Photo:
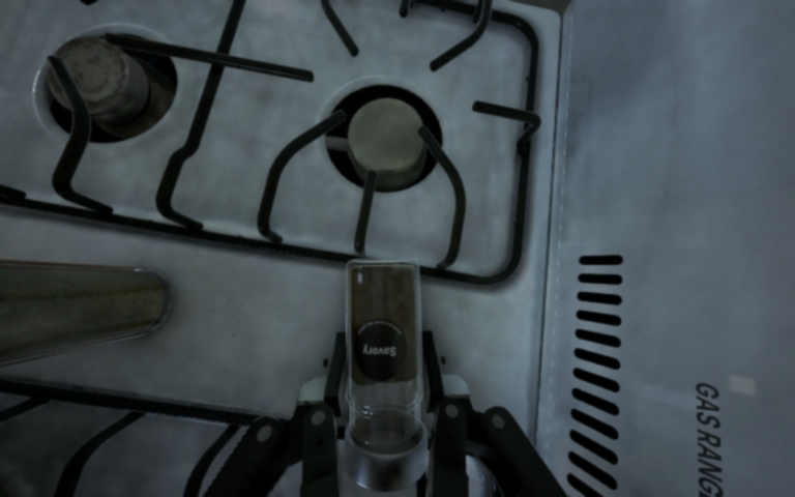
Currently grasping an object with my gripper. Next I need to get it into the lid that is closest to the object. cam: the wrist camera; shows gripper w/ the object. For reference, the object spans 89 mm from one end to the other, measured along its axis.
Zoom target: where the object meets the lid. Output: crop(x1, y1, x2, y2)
crop(210, 170, 530, 490)
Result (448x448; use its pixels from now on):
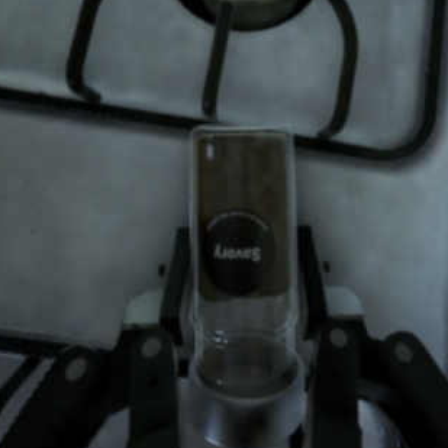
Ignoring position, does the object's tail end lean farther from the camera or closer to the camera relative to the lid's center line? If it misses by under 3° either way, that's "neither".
neither
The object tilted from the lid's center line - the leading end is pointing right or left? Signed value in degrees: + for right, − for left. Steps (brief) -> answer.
Leading end at (245, 351)
50 mm back along its center line: (243, 221)
If it were straight, that would be at (250, 220)
The difference has a component of 7.1 px left
At about 2.39 px/mm, that's 7.1 / 2.39 = 3.0 mm
Its tail end leans asin(3.0 / 50) = 3° that way, so its leading end points right
=> 3
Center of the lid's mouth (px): (247, 361)
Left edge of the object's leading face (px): (196, 353)
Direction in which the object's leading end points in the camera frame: [0.02, 0.99, -0.12]
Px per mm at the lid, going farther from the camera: 1.6
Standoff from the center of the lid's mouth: 2.9 mm
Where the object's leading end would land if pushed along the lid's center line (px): (245, 359)
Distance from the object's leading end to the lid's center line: 1.8 mm
